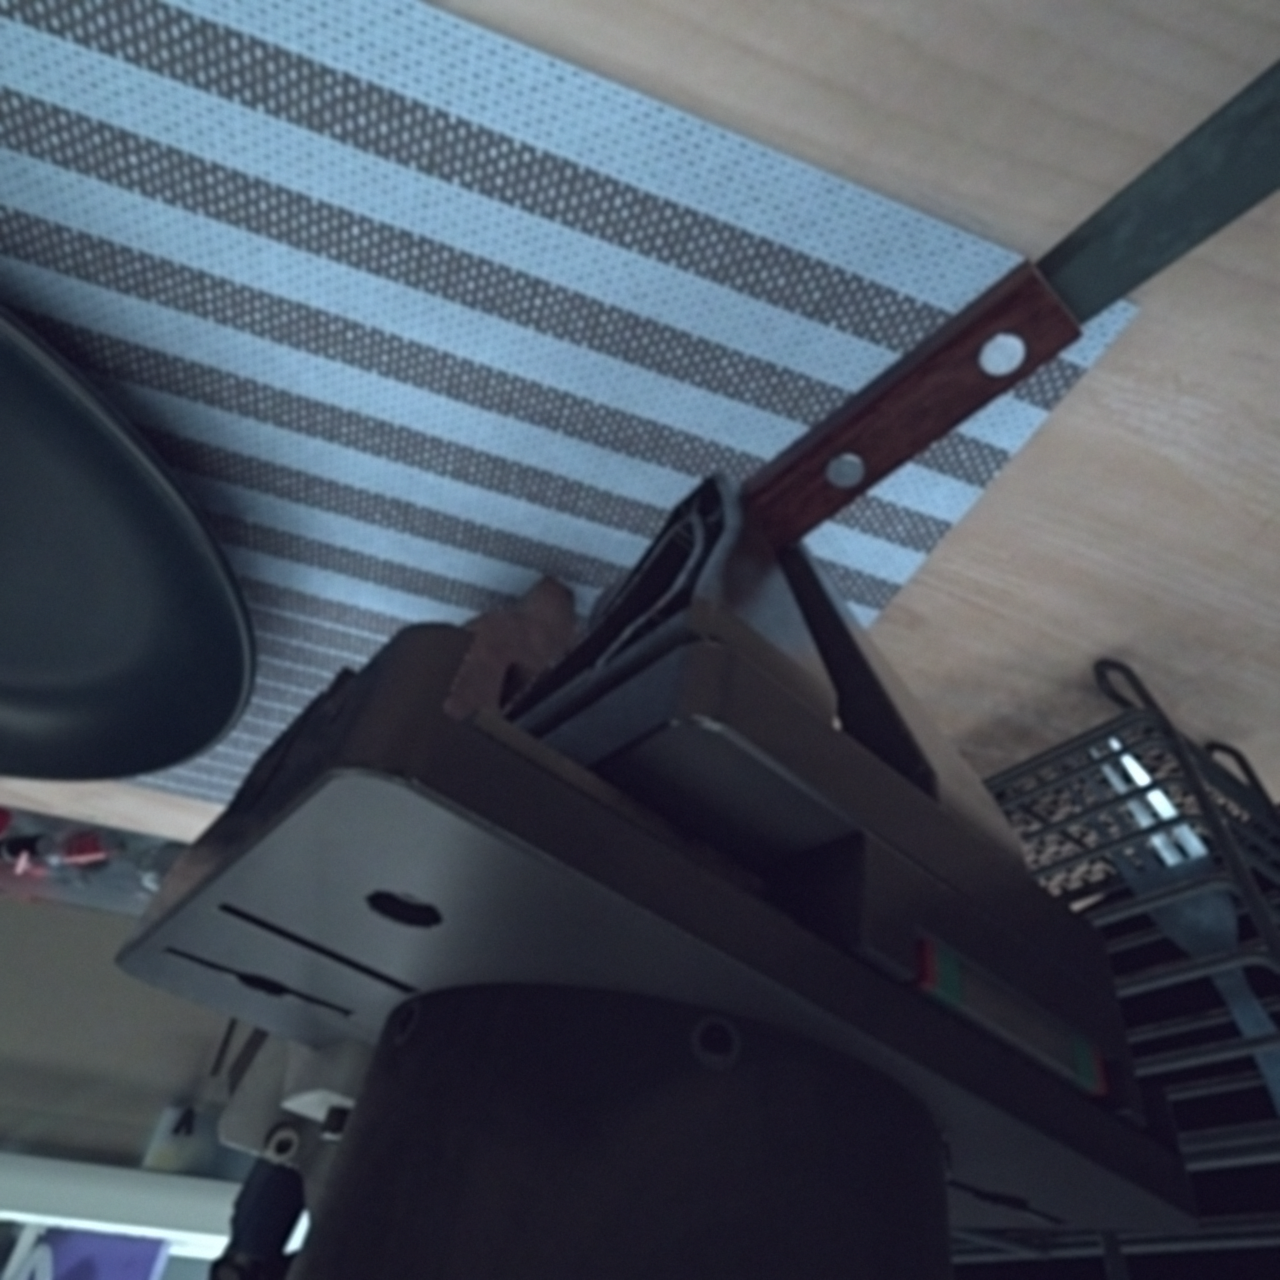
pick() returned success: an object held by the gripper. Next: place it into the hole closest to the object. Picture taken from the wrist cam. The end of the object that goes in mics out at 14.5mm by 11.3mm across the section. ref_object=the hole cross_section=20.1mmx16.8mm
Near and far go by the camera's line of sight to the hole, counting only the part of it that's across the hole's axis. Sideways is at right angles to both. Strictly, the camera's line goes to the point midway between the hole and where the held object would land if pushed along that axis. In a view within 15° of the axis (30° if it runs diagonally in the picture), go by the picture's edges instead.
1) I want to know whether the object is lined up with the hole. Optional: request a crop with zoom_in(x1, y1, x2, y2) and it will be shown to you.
zoom_in(380, 550, 630, 800)
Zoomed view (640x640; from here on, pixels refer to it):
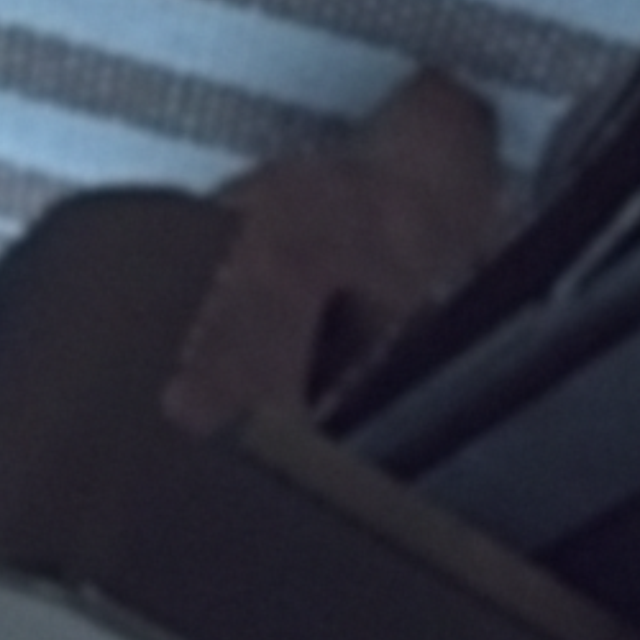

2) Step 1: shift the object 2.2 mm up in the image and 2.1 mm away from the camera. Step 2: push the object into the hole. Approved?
No. That move goes the wrong way. Twist the object 7° counterclockwise, as seen from its back end. Move the object 2.2 mm down in the image and 2.1 mm away from the camera. Then slide it straight in.

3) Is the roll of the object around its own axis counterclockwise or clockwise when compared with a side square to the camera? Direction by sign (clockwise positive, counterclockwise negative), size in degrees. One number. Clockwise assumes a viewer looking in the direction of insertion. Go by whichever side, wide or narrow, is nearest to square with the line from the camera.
-25
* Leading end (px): (594, 207)
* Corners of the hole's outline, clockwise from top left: (329, 274), (500, 366), (477, 507), (295, 416)
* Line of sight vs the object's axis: 51°
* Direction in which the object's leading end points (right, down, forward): [-0.64, 0.46, 0.62]
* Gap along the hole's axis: 33.3 mm
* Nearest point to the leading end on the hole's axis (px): (622, 218)
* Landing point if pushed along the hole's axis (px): (375, 382)
